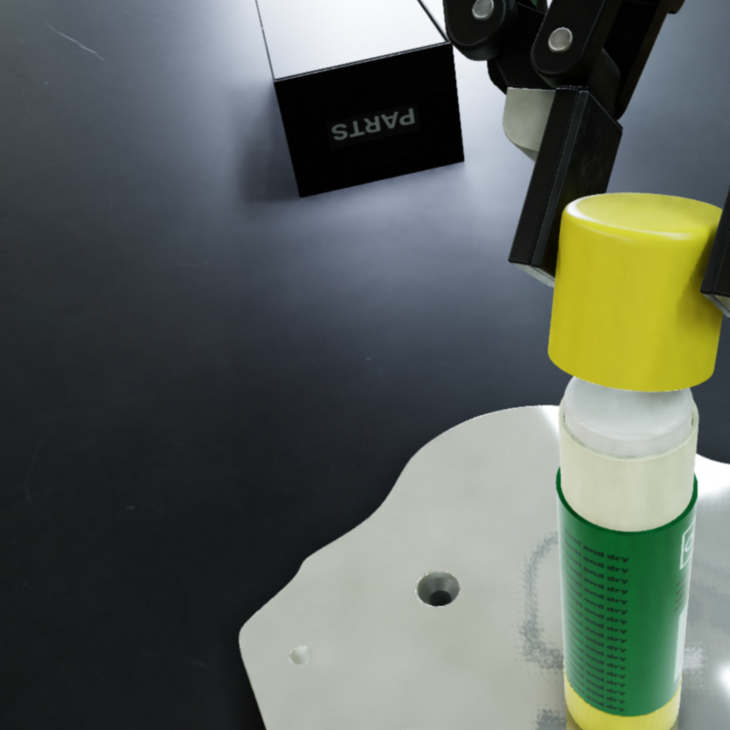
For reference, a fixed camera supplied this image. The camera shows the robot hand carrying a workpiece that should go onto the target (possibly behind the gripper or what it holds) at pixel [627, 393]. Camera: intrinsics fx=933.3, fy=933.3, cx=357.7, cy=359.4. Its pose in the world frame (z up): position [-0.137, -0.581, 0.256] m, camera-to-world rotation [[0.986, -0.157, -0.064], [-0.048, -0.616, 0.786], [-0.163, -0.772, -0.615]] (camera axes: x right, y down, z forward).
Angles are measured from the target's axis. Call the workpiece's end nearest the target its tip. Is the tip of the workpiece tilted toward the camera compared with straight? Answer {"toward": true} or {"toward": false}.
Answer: {"toward": true}

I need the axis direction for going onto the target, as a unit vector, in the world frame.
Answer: [0.00, 0.00, -1.00]

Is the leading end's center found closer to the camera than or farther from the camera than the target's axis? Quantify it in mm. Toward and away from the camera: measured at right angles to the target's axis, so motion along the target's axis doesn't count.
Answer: Farther, 2.4 mm

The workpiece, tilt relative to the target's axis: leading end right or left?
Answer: Left

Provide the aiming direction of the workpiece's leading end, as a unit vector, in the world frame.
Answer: [-0.17, -0.25, -0.95]

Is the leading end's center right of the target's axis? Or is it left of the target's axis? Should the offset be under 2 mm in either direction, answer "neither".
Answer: neither
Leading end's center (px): (629, 358)
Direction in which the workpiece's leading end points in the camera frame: [0.00, 0.92, 0.40]
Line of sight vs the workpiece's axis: 68°
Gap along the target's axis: 7.1 mm
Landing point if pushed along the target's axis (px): (628, 385)
